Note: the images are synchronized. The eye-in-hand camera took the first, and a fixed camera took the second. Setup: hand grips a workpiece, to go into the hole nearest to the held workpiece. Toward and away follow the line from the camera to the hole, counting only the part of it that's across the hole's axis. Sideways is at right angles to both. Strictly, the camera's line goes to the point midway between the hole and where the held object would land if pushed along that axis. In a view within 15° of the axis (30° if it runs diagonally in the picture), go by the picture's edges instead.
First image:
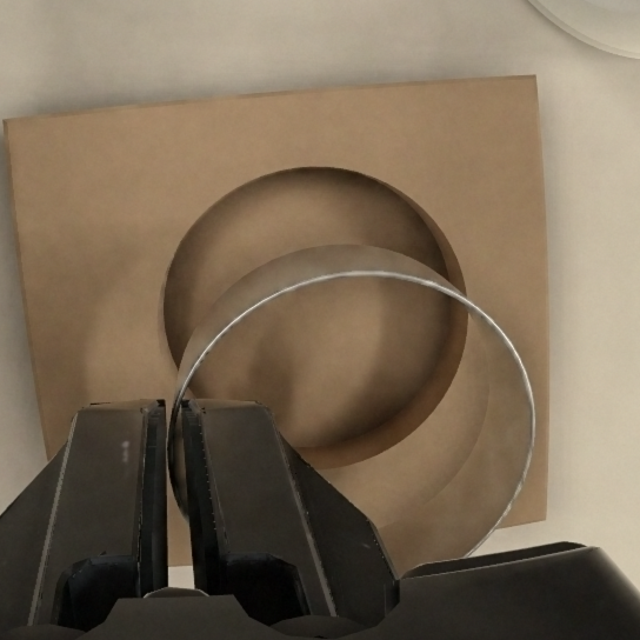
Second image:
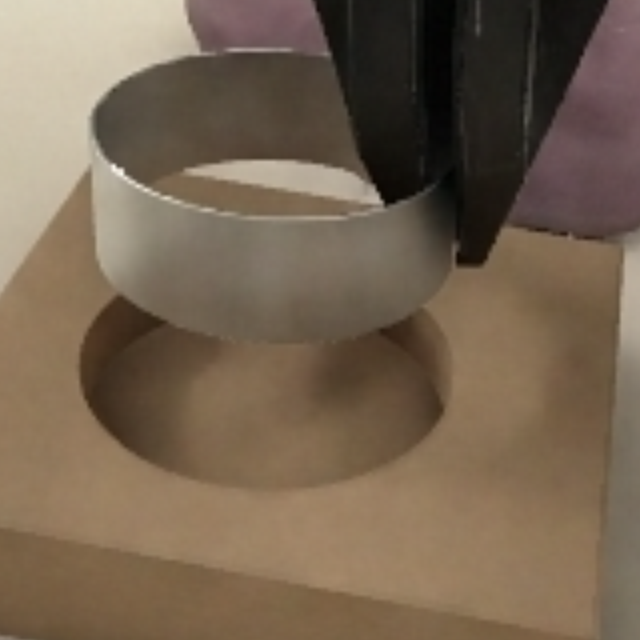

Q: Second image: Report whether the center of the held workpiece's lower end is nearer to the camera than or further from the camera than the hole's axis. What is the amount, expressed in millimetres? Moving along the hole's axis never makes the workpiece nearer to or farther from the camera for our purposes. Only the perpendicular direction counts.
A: 9 mm further

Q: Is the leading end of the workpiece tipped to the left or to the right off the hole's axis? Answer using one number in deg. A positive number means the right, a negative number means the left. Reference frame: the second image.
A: 0

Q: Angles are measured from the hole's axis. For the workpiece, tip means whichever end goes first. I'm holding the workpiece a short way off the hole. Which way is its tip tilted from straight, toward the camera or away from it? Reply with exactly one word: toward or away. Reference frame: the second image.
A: toward
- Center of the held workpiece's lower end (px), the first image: (338, 403)
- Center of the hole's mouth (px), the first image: (315, 325)
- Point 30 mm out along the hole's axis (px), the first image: (339, 381)
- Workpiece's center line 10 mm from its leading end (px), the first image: (349, 431)
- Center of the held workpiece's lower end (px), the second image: (276, 242)
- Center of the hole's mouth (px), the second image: (269, 357)
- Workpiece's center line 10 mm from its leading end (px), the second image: (278, 176)
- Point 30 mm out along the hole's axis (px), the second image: (274, 166)
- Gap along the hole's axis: 13 mm
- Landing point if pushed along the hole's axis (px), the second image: (274, 316)
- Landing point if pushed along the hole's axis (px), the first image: (329, 377)
